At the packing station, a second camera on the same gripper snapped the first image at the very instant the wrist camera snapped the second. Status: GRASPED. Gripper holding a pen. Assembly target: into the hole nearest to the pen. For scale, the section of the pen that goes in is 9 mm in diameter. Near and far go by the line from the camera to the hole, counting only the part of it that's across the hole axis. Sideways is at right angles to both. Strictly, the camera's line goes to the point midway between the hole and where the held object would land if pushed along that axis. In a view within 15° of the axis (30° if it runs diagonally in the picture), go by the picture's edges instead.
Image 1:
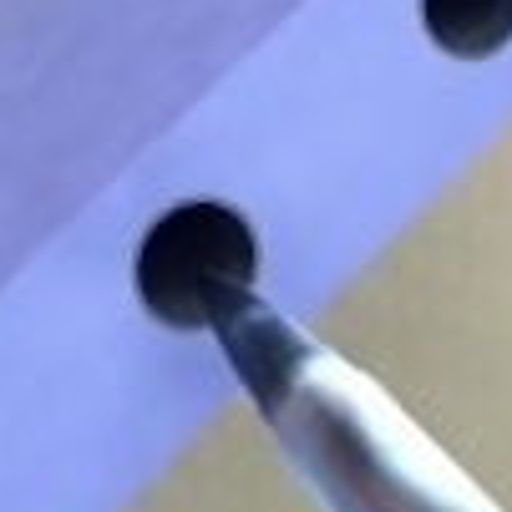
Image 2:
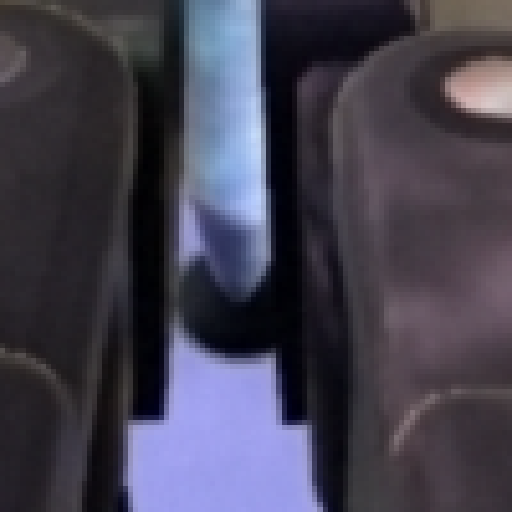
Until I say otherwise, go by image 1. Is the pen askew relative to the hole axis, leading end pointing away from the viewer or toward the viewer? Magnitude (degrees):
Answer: away, 3°
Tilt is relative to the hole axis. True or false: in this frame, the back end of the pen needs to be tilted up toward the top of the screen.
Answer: True
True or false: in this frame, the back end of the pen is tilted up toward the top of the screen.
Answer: False
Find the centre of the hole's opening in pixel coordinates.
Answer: [197, 264]
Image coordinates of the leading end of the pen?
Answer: [196, 270]
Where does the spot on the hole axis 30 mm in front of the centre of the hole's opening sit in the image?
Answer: [372, 377]
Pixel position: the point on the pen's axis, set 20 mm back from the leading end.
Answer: [279, 364]
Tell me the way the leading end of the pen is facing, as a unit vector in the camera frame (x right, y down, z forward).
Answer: [-0.39, -0.32, 0.86]
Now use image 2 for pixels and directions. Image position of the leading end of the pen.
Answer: [239, 299]
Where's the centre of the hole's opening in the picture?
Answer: [242, 300]
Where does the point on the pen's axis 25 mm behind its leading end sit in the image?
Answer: [238, 187]
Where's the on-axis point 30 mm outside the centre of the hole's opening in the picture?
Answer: [246, 113]
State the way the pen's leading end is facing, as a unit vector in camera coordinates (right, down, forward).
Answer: [-0.02, 0.42, 0.91]
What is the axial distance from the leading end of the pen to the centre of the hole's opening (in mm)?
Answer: 1 mm
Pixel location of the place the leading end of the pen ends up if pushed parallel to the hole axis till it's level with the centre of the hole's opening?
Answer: [238, 305]
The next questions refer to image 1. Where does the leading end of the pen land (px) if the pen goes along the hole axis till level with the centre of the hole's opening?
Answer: [191, 266]
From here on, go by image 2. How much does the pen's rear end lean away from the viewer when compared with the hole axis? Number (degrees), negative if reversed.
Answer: -8
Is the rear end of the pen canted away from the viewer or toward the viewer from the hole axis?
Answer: toward
